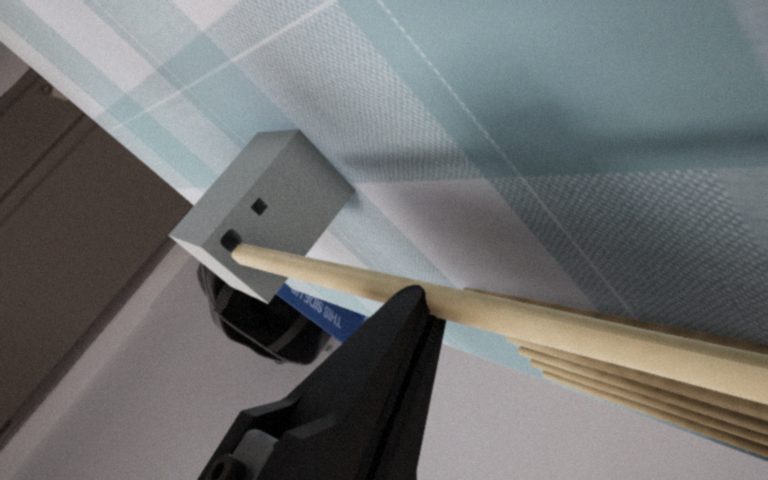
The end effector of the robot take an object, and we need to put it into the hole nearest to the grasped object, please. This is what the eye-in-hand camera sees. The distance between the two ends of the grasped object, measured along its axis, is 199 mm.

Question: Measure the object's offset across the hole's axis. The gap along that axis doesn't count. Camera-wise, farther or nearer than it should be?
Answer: Nearer

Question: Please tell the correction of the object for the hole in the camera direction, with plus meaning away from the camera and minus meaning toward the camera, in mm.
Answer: +2.4 mm

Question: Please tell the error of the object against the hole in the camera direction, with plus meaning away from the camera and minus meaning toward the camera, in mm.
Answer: -2.4 mm

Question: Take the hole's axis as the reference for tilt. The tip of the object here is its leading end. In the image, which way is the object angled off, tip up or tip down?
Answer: Tip down

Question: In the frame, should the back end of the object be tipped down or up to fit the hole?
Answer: down

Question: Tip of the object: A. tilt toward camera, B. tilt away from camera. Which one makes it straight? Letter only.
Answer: A

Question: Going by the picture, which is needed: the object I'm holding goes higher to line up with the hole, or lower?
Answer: higher

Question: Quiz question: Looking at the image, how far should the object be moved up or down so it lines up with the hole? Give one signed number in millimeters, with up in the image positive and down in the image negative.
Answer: +3.1 mm
